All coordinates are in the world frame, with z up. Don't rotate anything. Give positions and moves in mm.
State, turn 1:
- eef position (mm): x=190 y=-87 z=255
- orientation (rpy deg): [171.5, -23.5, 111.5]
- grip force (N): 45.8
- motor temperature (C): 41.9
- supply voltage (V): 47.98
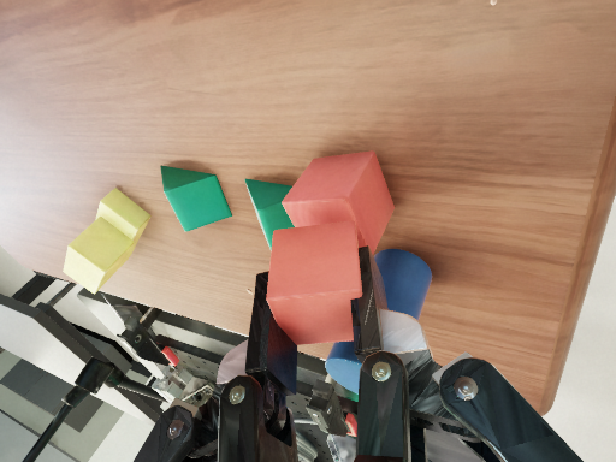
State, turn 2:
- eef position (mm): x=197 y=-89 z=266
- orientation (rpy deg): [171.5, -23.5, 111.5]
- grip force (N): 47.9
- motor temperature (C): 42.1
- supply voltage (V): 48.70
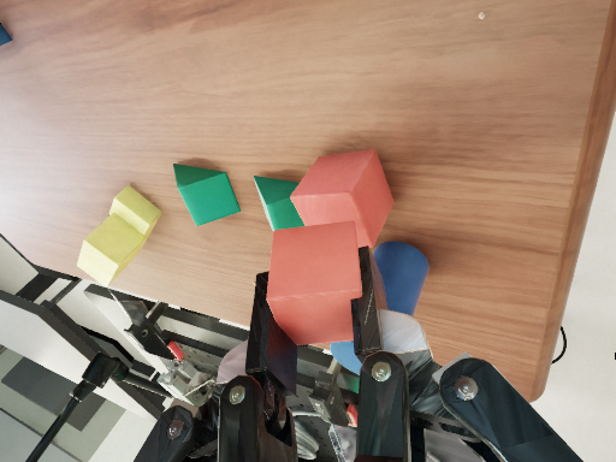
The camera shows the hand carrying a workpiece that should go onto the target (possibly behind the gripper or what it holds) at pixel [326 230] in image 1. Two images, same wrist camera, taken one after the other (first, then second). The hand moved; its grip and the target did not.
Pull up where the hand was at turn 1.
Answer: x=190 y=-87 z=255
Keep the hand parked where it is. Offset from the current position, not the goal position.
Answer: x=0 y=0 z=0
